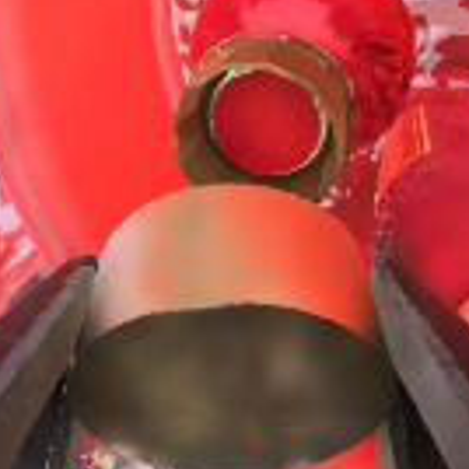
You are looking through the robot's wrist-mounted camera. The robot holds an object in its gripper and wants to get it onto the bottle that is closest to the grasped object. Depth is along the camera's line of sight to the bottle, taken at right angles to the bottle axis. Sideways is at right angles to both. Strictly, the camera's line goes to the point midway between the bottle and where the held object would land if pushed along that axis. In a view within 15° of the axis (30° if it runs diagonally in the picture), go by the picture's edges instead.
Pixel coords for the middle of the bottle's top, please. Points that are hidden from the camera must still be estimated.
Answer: (254, 146)

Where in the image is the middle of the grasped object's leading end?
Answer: (231, 279)

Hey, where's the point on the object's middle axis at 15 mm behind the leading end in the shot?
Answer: (231, 358)

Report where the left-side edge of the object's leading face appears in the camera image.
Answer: (101, 253)

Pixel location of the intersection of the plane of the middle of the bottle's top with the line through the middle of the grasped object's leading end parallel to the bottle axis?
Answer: (267, 186)

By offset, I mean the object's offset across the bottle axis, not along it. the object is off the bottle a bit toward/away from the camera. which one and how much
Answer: away, 8.5 mm

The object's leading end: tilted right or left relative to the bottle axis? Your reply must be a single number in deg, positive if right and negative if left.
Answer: -17.5

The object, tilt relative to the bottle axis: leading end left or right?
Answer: left

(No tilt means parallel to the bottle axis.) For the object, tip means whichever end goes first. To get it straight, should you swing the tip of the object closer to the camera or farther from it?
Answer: farther
